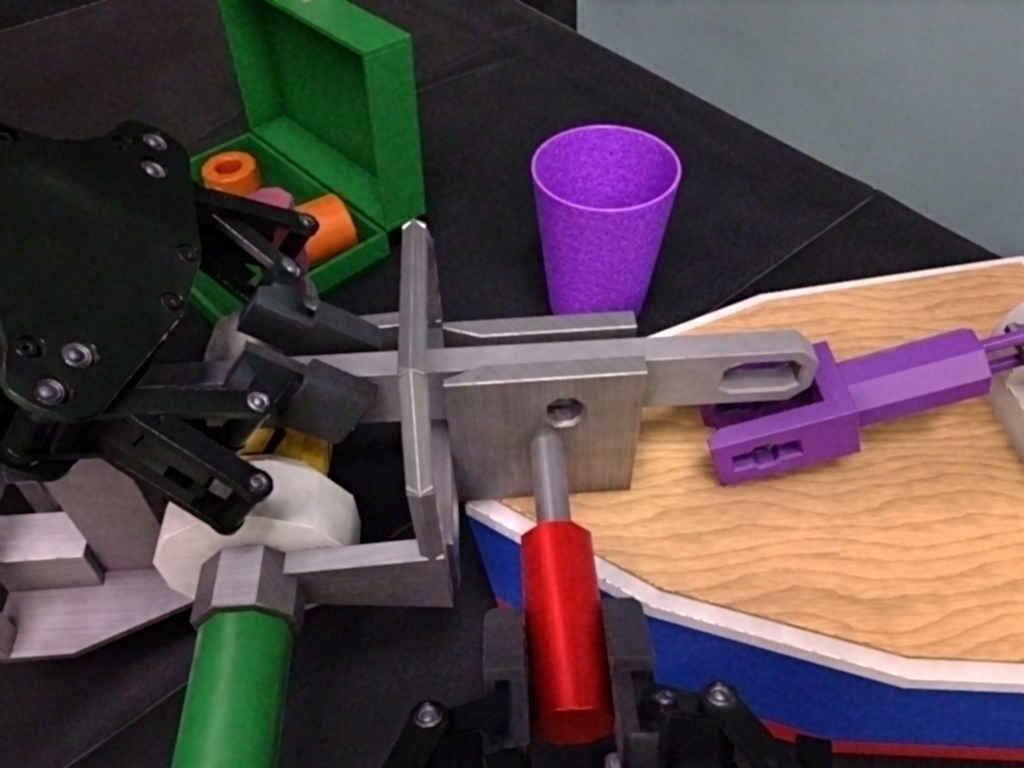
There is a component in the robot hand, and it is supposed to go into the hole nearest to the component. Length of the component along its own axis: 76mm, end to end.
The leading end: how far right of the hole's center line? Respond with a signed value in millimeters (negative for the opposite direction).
-5.7
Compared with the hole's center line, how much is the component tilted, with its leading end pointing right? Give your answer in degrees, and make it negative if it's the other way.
0.5
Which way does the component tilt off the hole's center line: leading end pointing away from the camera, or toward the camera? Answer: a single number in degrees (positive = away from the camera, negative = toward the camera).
4.3
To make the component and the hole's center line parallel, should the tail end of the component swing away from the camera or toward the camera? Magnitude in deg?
away, 4.3°
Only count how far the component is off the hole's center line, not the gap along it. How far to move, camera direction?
4.4 mm toward the camera.
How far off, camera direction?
4.4 mm too far from the camera.
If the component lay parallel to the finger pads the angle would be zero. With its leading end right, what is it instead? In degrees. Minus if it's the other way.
-1.0
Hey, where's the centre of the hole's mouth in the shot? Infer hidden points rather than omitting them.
[565, 412]
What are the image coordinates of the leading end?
[545, 432]
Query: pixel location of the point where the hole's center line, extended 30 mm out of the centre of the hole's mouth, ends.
[578, 513]
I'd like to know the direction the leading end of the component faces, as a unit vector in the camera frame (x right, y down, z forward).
[-0.04, -0.70, 0.71]
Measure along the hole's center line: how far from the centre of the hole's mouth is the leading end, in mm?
2.3 mm
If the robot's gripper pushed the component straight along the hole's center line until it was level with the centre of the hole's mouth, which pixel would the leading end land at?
[544, 425]
